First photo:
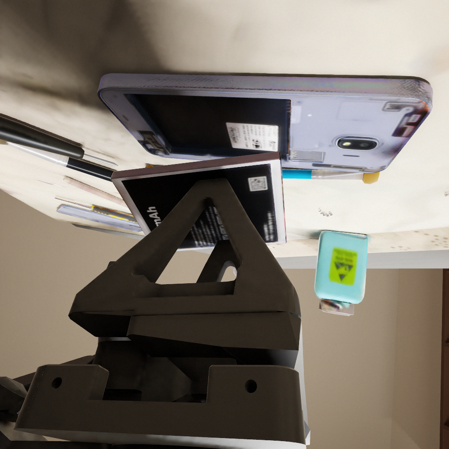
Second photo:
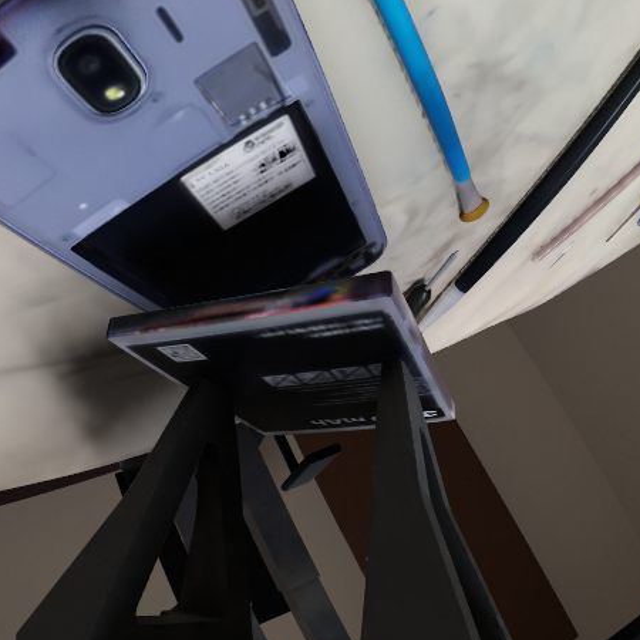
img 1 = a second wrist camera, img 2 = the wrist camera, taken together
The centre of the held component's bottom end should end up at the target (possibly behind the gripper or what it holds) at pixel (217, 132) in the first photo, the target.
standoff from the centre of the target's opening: 43 mm
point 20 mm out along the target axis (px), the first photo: (211,166)
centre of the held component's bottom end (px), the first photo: (207,207)
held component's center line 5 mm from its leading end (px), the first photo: (207,214)
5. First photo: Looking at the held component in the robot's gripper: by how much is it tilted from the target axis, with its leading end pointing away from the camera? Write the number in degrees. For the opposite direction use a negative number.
+28
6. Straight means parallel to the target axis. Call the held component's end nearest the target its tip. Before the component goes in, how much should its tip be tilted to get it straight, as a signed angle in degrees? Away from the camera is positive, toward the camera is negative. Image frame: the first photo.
-28°
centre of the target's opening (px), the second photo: (244,245)
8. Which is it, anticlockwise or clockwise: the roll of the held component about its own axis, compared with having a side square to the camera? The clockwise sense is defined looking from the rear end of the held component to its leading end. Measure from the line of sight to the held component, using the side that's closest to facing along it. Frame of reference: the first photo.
anticlockwise
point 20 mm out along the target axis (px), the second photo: (271,301)
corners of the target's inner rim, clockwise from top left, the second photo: (66,249), (300,96), (368,243), (210,337)
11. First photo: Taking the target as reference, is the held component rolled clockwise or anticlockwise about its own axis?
anticlockwise
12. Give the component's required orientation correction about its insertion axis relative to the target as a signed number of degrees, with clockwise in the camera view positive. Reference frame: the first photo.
3°
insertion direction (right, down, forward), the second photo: [-0.42, -0.75, 0.51]
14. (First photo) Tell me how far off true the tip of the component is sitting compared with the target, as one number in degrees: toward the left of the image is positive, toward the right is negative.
3°
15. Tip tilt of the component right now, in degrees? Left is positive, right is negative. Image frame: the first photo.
+3°
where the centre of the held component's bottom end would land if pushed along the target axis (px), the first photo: (220,133)
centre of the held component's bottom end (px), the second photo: (308,371)
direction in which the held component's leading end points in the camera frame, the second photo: [0.06, -0.82, 0.57]
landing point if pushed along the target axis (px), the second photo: (242,242)
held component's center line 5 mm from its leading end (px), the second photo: (307,390)
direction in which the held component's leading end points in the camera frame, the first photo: [0.04, -0.77, 0.63]
